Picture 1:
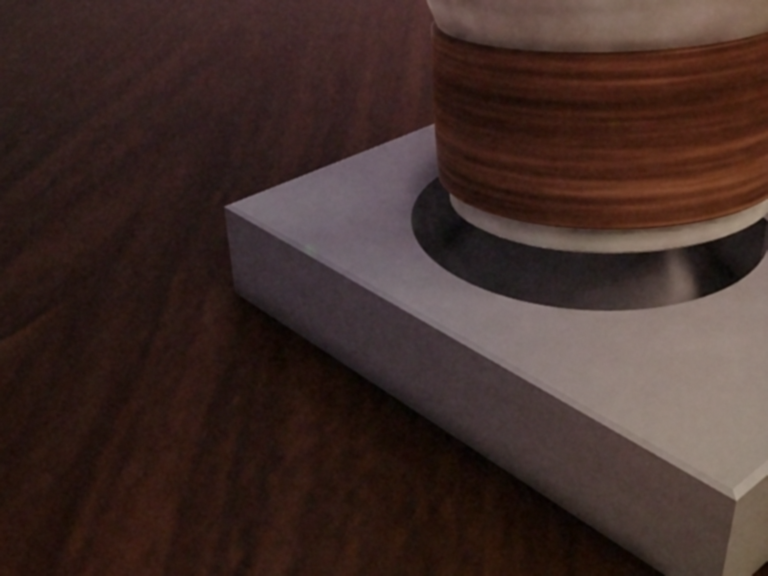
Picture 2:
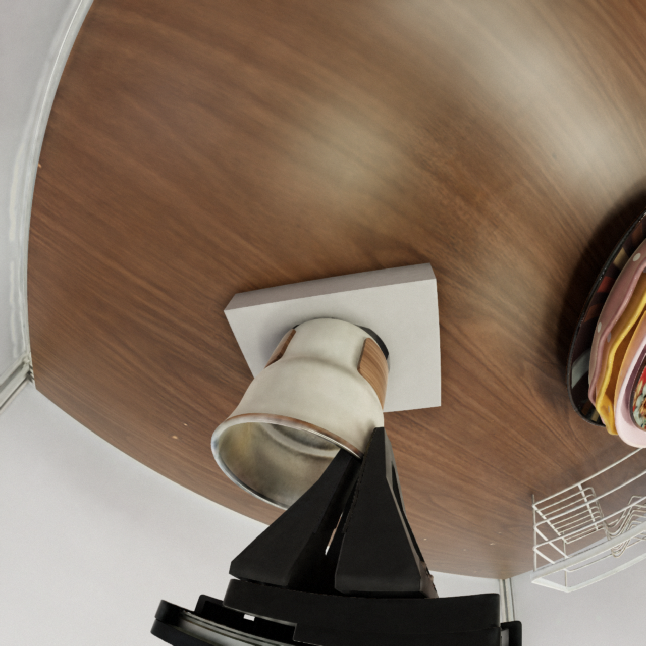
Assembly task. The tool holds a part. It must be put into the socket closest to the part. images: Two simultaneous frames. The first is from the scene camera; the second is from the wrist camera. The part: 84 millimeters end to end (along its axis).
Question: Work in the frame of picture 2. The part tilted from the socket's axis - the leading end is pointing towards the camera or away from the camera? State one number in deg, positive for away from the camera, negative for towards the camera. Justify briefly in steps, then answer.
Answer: Leading end at [333, 362]
50 mm back along its center line: [311, 422]
If it were straight, that would be at [323, 426]
The difference has a component of 0.7 px towards the camera
At about 1.21 px/mm, that's 0.7 / 1.21 = 0.6 mm
Its back end leans asin(0.6 / 50) = 1° that way, so its leading end points away from the camera
=> 1

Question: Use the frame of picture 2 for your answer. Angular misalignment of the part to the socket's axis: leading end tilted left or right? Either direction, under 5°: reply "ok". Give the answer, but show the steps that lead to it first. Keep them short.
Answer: Leading end at [333, 362]
50 mm back along its center line: [311, 422]
If it were straight, that would be at [323, 426]
The difference has a component of 12.0 px left
At about 1.98 px/mm, that's 12.0 / 1.98 = 6.1 mm
Its back end leans asin(6.1 / 50) = 7° that way, so its leading end points right
=> right

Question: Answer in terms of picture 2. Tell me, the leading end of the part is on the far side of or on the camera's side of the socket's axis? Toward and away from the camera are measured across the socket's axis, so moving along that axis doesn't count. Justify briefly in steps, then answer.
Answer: Picture 2: leading end at [333, 362], socket at [333, 364]
Picture 1: leading end at [607, 194], socket at [586, 215]
Let g be the gap along the axis, d the offset away from picture 2's camera, and s the offset to the right in picture 2
s ≈ -0.2 mm
In picture 2 it looks -1.2 mm out along the axis: 0.66 g + 0.75 d = -1.2
In picture 1 it looks 4.7 mm out along the axis: 0.89 g - 0.26 d - 0.39 s = 4.7
Solving: g = 3.8 mm, d = -4.9 mm
=> camera's side
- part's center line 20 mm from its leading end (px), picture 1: [609, 98]
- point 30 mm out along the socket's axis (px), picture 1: [596, 76]
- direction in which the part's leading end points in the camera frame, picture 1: [0.07, 0.90, 0.42]
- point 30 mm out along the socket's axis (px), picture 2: [327, 398]
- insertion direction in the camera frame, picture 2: [0.13, -0.55, 0.82]
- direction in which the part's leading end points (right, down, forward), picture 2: [0.24, -0.52, 0.82]
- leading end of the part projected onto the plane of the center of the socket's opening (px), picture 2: [333, 358]
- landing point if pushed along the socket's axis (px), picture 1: [605, 210]
